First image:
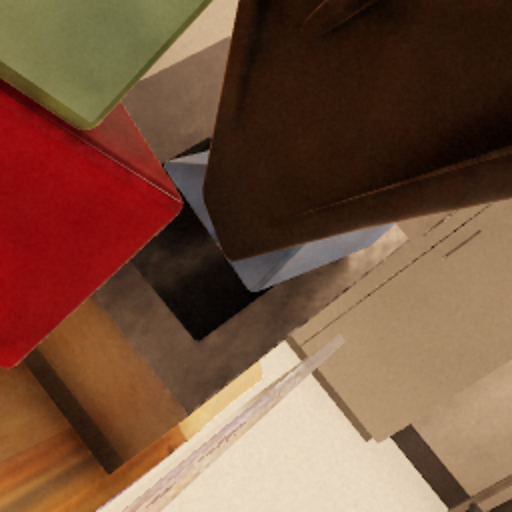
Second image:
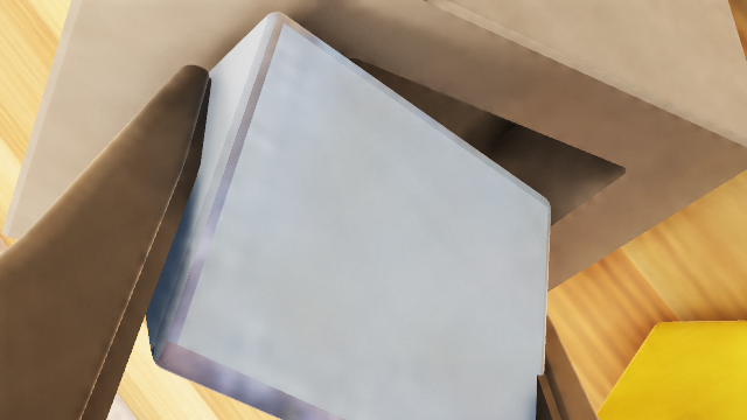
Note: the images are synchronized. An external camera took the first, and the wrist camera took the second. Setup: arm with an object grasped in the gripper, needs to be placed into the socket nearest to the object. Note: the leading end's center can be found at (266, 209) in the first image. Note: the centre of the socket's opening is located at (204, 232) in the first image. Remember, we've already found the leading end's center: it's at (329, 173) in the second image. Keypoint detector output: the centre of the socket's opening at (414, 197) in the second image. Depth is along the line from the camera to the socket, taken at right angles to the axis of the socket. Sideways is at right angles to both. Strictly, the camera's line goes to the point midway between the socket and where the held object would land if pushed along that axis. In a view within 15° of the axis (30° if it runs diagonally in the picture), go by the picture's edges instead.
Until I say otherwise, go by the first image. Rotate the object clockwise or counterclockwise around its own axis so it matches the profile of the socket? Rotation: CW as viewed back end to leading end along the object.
counterclockwise

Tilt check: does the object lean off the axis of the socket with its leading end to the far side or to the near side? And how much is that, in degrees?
8 deg to the near side

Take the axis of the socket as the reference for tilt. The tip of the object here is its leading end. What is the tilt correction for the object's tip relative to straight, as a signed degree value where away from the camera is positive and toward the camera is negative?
+8°

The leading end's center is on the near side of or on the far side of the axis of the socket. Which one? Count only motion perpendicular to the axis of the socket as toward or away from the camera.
far side

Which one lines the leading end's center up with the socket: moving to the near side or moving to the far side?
near side
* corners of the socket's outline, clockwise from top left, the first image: (86, 207), (211, 135), (314, 256), (197, 343)
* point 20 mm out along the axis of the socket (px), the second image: (413, 384)
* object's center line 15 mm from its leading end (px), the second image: (290, 318)
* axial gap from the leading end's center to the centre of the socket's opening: 3 mm
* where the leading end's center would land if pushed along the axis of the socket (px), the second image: (331, 146)
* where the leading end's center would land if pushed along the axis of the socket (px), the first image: (258, 218)

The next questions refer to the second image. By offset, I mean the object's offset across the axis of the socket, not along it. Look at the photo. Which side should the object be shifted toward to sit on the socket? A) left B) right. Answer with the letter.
B

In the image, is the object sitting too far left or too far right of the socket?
Left
